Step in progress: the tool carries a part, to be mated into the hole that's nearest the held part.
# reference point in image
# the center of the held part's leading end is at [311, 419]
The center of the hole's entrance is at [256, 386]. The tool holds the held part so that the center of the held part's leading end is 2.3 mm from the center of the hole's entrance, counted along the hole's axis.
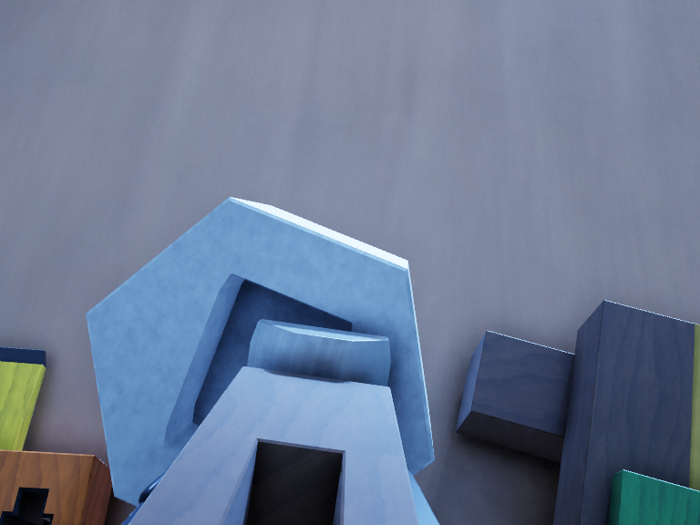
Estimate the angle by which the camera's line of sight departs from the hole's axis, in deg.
18 deg
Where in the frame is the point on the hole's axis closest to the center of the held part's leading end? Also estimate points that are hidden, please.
[253, 388]
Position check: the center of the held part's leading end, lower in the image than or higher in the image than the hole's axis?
Lower
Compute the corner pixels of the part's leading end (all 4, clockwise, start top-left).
[256, 317], [392, 336], [365, 520], [231, 501]
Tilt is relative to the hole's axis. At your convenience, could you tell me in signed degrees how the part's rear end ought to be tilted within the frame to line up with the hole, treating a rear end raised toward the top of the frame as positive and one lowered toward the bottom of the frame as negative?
+2°
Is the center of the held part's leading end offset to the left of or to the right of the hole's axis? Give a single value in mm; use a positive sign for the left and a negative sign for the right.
-11.1
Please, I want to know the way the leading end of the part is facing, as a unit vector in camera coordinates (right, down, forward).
[0.00, -0.07, 1.00]
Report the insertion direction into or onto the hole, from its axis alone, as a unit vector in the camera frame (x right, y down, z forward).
[0.08, -0.04, 1.00]
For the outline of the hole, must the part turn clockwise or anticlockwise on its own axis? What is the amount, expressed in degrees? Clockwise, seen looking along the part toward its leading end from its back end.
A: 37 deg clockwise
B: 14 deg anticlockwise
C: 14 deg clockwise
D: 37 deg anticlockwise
C
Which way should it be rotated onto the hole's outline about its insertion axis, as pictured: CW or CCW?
CW
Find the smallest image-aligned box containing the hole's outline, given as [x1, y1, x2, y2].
[159, 271, 357, 500]
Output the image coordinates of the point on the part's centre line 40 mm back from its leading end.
[293, 509]
